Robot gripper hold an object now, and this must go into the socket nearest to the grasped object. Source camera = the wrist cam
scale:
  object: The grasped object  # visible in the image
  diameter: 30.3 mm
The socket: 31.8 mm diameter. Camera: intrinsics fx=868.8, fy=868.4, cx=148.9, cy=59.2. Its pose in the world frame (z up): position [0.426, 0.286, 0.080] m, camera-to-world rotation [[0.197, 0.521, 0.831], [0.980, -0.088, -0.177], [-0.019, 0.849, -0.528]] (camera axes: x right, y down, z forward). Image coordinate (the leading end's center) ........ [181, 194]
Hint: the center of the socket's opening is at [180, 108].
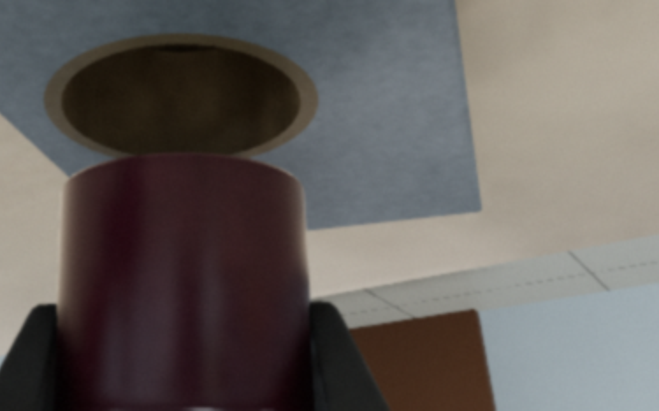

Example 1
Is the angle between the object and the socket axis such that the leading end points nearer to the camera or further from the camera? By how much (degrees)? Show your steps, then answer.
If it were straight, the object would be seen about 67° from end-on
It's seen about 72° from end-on
Its rear end leans 72 - 67 = 5° further from the camera, so its leading end points nearer to the camera
Answer: 5° nearer
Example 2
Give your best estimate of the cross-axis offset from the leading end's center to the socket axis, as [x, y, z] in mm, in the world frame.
[0.5, -0.3, 0.0]
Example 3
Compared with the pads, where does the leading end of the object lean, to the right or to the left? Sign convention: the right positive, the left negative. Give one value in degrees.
0
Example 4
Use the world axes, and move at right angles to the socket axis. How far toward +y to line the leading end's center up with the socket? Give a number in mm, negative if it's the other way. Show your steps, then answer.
Move to the right ≈ -0.2 mm, along [0.17, 0.99, 0.00]
Move further from the camera ≈ 0.6 mm, along [0.99, -0.17, 0.00]
y: -0.2 × 0.99 + 0.6 × -0.17 = -0.3 mm
Answer: -0.3
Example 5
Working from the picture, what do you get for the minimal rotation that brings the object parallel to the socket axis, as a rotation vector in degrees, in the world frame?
[0, -5, 0]
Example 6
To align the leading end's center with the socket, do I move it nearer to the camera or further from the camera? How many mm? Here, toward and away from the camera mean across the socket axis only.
0.6 mm further
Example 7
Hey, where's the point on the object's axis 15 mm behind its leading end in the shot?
[183, 316]
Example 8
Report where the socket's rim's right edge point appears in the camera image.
[299, 108]
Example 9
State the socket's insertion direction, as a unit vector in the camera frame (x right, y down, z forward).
[0.02, -0.85, 0.53]
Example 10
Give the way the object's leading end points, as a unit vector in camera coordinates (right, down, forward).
[0.01, -0.89, 0.45]
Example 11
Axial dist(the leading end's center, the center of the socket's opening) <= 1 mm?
No
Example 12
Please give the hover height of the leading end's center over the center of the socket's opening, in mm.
12.6
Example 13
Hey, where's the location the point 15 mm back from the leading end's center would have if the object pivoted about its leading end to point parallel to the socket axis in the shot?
[181, 314]
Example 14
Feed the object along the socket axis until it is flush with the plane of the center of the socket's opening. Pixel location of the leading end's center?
[181, 106]
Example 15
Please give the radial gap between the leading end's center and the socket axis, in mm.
0.6
